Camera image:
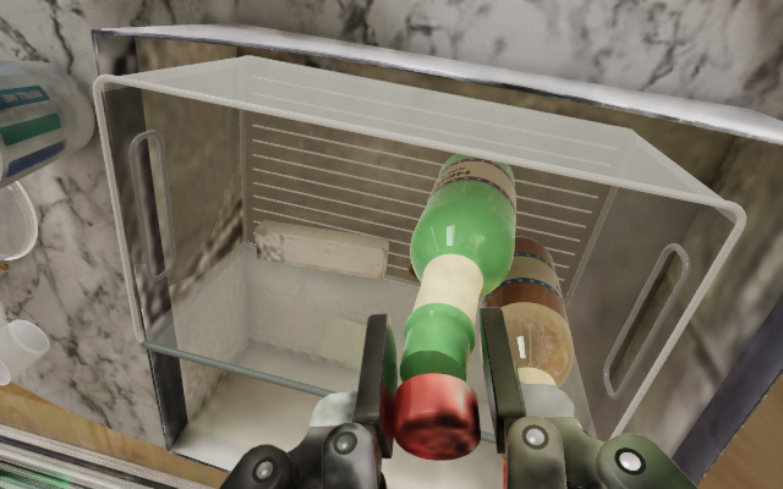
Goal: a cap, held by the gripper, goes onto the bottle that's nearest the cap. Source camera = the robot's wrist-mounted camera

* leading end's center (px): [436, 398]
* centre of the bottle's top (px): [432, 376]
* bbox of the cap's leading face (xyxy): [395, 373, 477, 421]
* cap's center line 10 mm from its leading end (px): [435, 429]
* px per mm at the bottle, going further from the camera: 2.3
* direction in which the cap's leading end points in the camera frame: [0.09, -0.60, 0.80]
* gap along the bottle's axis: 9 mm
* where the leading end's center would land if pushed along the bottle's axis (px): [439, 378]
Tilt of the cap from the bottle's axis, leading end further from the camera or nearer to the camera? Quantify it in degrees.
9° nearer
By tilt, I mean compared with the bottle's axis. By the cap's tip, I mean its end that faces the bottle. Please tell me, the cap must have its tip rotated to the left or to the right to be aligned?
To the right.
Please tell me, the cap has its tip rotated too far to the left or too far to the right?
Too far to the left.
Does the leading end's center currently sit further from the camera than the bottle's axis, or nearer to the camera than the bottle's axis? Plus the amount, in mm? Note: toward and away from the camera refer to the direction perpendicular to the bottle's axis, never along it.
0 mm
